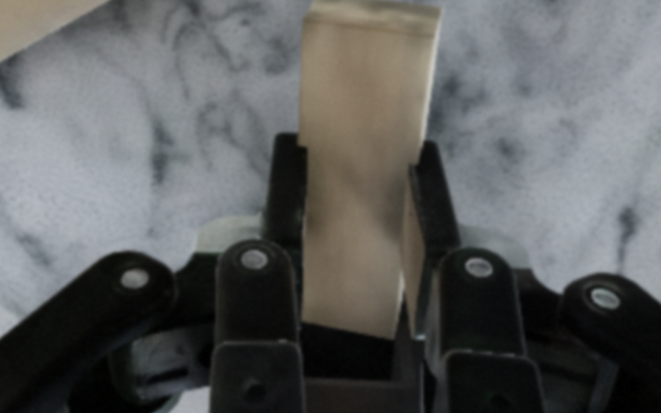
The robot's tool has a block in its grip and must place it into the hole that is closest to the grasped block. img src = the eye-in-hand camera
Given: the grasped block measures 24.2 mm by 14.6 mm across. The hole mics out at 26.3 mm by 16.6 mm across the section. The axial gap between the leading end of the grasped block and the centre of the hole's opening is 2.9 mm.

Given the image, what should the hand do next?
Turn the block 12 degrees anticlockwise, as seen from its rear end. Shift the block 10.7 mm nearer to the camera. Then guide it straight in.

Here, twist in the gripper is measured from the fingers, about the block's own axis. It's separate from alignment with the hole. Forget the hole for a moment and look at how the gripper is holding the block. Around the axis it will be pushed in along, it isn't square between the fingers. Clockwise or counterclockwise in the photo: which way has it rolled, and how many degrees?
clockwise, 13 degrees

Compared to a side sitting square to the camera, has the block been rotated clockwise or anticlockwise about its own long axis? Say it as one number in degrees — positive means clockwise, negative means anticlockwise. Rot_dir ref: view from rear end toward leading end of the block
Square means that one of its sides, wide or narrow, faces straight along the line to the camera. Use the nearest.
8

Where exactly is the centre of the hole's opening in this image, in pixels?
(341, 350)

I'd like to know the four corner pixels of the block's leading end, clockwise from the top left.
(305, 279), (402, 297), (393, 341), (290, 319)

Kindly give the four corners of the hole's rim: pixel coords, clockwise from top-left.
(286, 321), (396, 327), (401, 382), (281, 376)

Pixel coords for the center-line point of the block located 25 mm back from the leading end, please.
(355, 225)

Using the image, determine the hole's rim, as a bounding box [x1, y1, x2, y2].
[281, 321, 401, 382]

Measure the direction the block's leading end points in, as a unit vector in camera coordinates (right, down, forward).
[-0.03, 0.84, 0.54]

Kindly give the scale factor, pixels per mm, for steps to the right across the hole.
4.4

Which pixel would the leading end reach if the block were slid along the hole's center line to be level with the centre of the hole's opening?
(346, 317)

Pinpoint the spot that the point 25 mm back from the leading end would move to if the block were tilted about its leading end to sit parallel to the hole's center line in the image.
(354, 225)
